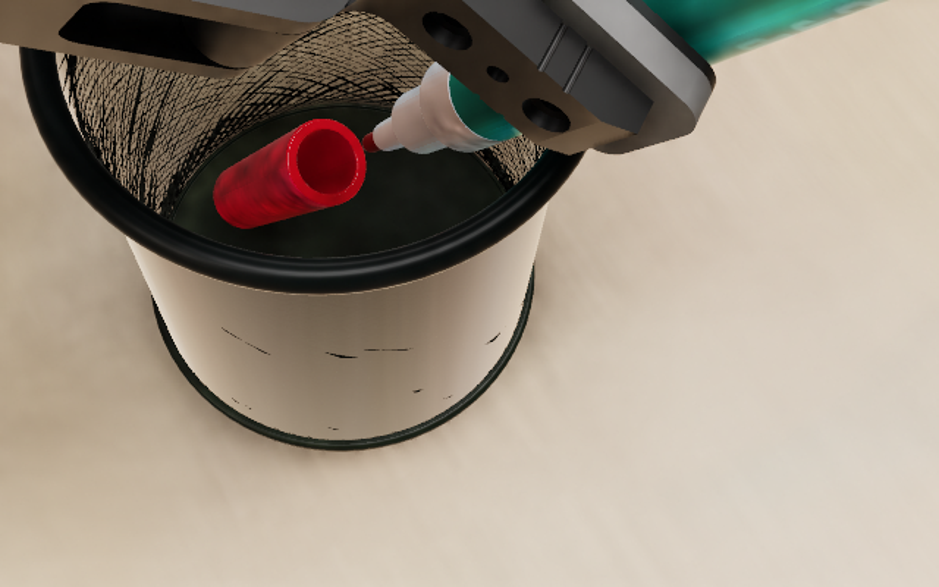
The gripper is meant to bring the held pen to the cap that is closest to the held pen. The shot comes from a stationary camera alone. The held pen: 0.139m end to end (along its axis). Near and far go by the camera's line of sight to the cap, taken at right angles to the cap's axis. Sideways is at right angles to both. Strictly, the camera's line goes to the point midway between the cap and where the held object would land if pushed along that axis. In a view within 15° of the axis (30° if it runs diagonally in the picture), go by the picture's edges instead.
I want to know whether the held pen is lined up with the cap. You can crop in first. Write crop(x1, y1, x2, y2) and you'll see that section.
crop(270, 50, 480, 260)
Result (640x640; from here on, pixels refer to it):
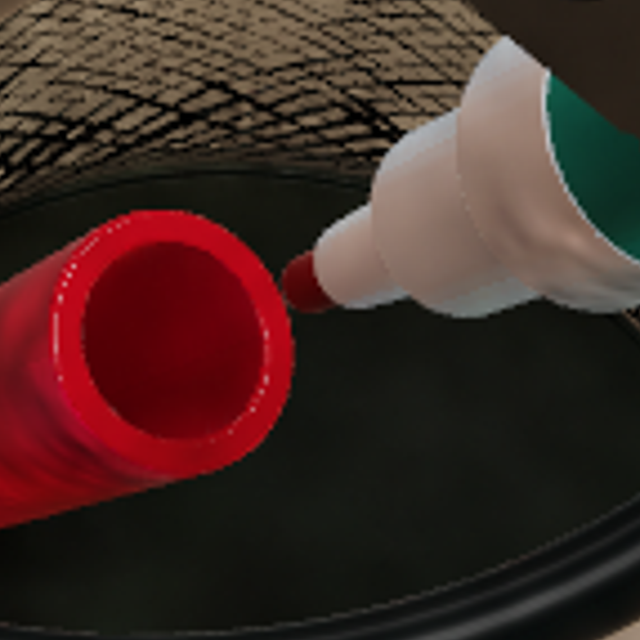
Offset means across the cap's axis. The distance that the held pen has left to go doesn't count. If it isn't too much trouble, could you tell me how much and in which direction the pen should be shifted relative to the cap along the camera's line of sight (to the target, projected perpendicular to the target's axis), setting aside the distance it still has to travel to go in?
3 mm toward the camera
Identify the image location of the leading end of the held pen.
(298, 289)
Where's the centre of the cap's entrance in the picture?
(175, 341)
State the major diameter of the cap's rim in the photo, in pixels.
201 px
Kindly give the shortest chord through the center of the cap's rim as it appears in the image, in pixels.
176 px
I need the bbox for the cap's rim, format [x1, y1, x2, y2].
[84, 242, 263, 439]
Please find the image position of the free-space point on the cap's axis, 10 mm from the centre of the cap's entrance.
(246, 311)
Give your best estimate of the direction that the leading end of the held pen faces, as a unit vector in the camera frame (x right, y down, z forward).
[-0.51, 0.09, 0.86]
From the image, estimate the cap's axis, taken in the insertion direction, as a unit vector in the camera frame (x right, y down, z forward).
[-0.52, 0.09, 0.85]
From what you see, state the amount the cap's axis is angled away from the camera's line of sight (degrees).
27°
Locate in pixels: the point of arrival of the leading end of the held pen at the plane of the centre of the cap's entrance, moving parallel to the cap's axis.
(218, 322)
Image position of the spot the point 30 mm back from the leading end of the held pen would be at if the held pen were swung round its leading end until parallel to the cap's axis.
(551, 183)
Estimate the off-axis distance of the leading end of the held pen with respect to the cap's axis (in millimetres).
3 mm
